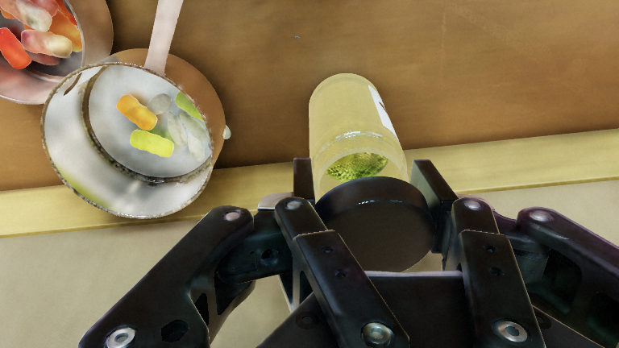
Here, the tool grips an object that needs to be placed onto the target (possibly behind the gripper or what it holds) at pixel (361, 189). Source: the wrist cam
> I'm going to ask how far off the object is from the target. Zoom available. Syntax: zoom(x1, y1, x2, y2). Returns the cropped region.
zoom(250, 80, 450, 280)
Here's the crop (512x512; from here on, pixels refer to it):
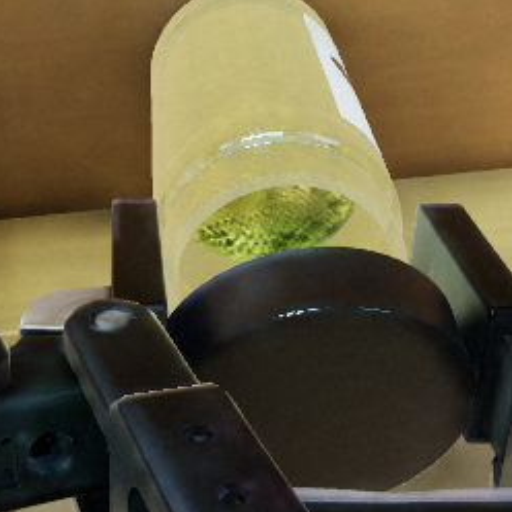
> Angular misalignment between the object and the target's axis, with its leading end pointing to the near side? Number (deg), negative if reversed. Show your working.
If it were straight, the object would be seen about 39° from end-on
It's seen about 50° from end-on
Its rear end leans 50 - 39 = 11° to the far side, so its leading end points to the near side
Answer: 11
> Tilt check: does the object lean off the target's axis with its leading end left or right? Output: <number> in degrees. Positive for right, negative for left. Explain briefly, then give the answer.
Leading end at (302, 356)
10 mm back along its center line: (314, 410)
If it were straight, that would be at (312, 401)
The difference has a component of 0.8 px right
At about 7.3 px/mm, that's 0.8 / 7.3 = 0.1 mm
Its rear end leans asin(0.1 / 10) = 1° that way, so its leading end points left
Answer: -1
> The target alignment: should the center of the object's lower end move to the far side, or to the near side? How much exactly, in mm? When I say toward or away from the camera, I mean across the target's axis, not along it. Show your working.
Leading end at (302, 356), target at (285, 281)
Gap along the axis ≈ 15.6 mm
Pushed straight on, it lands at (290, 295)
Its miss has a component of 14.9 px to the far side
Scale that way ≈ 5.18 px/mm
Offset = 14.9 / 5.18 = 2.9 mm
Answer: near side, 2.9 mm
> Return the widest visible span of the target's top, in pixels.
247 px
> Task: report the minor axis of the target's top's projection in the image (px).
201 px
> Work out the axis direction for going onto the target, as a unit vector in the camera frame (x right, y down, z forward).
[0.00, -0.53, 0.85]
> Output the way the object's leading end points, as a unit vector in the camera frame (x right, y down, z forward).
[-0.06, -0.67, 0.74]
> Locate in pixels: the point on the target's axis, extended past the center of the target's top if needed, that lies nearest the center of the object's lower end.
(297, 341)
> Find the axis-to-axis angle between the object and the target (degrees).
11°
